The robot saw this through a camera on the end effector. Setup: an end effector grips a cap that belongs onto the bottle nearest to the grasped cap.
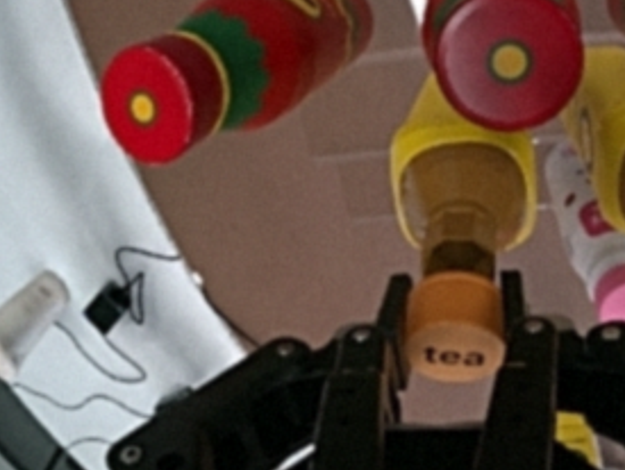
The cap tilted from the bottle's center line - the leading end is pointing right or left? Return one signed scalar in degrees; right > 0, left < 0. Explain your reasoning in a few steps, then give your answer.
Leading end at (456, 302)
20 mm back along its center line: (455, 353)
If it were straight, that would be at (453, 344)
The difference has a component of 2.4 px right
At about 3.43 px/mm, that's 2.4 / 3.43 = 0.7 mm
Its tail end leans asin(0.7 / 20) = 2° that way, so its leading end points left
Final answer: -2

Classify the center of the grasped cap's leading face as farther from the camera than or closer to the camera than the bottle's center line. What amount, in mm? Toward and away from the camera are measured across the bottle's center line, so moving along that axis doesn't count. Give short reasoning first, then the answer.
Leading end at (456, 302), bottle at (458, 267)
Gap along the axis ≈ 7.3 mm
Pushed straight on, it lands at (457, 289)
Its miss has a component of 21.4 px farther from the camera
Scale that way ≈ 2.47 px/mm
Offset = 21.4 / 2.47 = 8.7 mm
Final answer: 8.7 mm farther

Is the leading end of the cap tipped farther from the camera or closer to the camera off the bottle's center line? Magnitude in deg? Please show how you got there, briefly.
Leading end at (456, 302)
20 mm back along its center line: (455, 353)
If it were straight, that would be at (453, 344)
The difference has a component of 9.7 px farther from the camera
At about 2.45 px/mm, that's 9.7 / 2.45 = 4.0 mm
Its tail end leans asin(4.0 / 20) = 12° that way, so its leading end points closer to the camera
Final answer: 12° closer
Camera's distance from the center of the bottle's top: 16.3 cm
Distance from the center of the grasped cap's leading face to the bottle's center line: 8.7 mm
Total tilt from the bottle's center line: 12°
